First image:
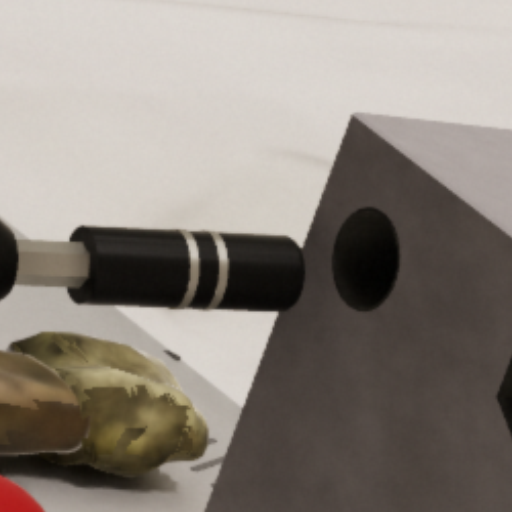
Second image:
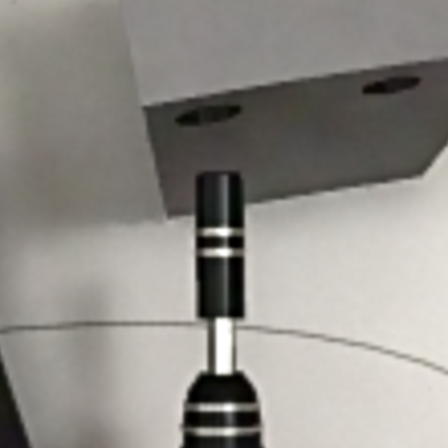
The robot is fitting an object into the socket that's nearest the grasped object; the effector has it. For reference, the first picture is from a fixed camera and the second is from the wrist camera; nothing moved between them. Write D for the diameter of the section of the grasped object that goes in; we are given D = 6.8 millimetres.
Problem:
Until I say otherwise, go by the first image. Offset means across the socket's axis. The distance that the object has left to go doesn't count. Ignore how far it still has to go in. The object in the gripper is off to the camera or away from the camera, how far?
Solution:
Away from the camera, 0.9 mm.

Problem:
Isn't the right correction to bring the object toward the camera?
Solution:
Yes

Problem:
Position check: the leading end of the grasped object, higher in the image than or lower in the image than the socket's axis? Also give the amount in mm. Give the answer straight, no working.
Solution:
lower, 1.8 mm

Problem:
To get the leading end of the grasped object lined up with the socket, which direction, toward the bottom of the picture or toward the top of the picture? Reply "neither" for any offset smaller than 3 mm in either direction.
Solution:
neither

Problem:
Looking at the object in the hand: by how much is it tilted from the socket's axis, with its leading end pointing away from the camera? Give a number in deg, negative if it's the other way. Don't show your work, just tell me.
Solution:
-12

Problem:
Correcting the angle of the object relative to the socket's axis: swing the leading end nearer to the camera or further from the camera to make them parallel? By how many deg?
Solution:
further, 12°

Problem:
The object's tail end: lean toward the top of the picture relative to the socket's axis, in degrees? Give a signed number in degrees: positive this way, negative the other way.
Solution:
-2

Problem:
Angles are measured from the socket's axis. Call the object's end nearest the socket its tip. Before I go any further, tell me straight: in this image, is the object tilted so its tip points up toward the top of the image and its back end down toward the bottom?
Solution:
Yes

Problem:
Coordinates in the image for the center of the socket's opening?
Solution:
(365, 259)

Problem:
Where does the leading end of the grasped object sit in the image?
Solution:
(288, 273)

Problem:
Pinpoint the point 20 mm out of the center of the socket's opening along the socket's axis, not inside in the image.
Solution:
(183, 244)

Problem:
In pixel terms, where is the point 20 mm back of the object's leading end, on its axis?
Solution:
(75, 264)

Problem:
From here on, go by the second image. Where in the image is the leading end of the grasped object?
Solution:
(219, 173)

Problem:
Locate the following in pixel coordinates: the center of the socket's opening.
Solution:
(208, 115)

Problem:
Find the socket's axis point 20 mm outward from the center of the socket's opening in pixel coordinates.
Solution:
(237, 260)

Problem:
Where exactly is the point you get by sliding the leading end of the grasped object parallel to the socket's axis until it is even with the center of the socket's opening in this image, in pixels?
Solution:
(208, 119)

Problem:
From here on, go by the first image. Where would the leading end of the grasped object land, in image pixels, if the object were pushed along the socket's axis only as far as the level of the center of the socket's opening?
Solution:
(357, 279)

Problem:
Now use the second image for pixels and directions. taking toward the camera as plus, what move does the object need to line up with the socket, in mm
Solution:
+2.0 mm

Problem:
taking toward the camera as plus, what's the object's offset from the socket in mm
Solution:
-2.0 mm
